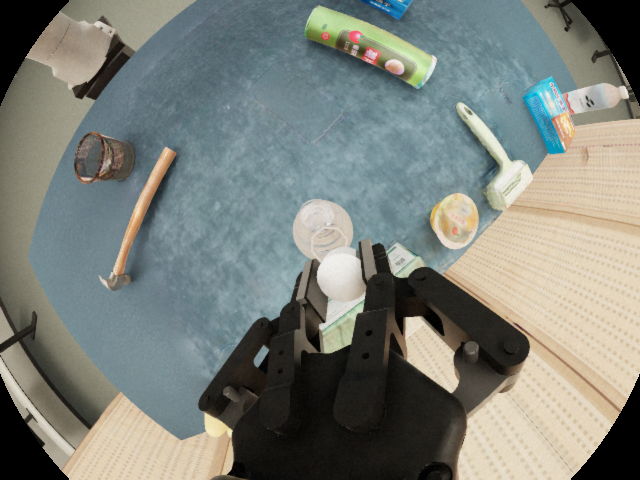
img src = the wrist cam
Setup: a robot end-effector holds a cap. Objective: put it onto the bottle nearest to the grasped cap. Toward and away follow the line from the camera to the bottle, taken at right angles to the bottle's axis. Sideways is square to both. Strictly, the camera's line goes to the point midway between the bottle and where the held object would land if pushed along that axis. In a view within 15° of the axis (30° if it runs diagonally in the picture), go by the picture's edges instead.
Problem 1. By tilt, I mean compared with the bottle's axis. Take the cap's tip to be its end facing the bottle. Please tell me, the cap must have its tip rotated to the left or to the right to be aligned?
To the left.
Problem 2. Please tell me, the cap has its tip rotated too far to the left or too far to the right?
Too far to the right.
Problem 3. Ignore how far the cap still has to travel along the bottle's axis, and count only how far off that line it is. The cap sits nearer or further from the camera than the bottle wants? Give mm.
Further, 17.2 mm.
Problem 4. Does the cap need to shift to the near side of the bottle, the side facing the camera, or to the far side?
near
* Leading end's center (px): (345, 270)
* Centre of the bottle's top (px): (329, 245)
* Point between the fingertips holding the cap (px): (343, 267)
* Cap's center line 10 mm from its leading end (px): (343, 276)
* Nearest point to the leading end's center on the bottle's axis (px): (330, 247)
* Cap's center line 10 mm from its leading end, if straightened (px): (348, 275)
